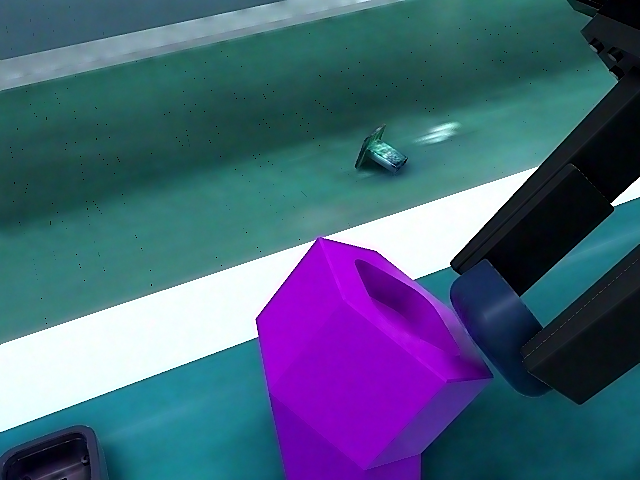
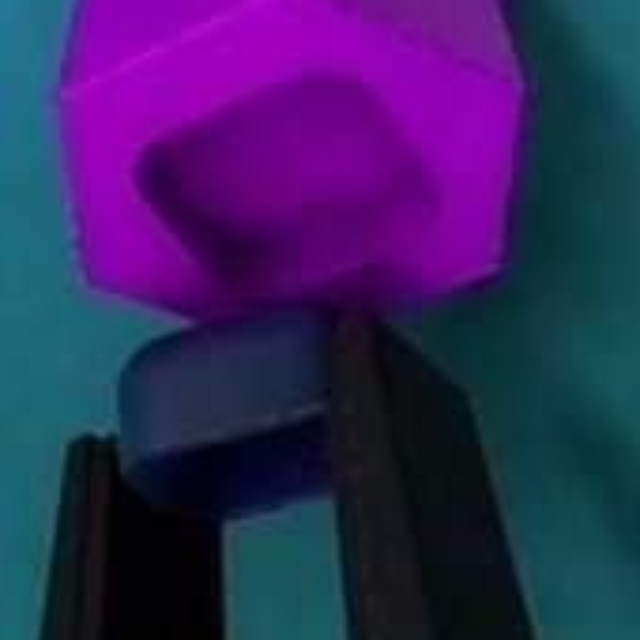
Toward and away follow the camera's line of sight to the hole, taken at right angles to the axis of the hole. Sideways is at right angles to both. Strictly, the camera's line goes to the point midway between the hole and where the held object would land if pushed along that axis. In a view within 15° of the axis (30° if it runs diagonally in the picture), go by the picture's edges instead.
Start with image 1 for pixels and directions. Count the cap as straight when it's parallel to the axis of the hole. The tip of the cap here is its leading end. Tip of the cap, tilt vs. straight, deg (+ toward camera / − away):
10.7°

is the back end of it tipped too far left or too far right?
right

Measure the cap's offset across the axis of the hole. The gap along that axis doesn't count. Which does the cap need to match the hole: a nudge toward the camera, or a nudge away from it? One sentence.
It needs a nudge away from the camera.

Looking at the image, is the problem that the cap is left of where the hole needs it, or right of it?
It's right of it.

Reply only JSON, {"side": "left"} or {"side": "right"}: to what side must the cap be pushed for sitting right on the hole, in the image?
{"side": "left"}
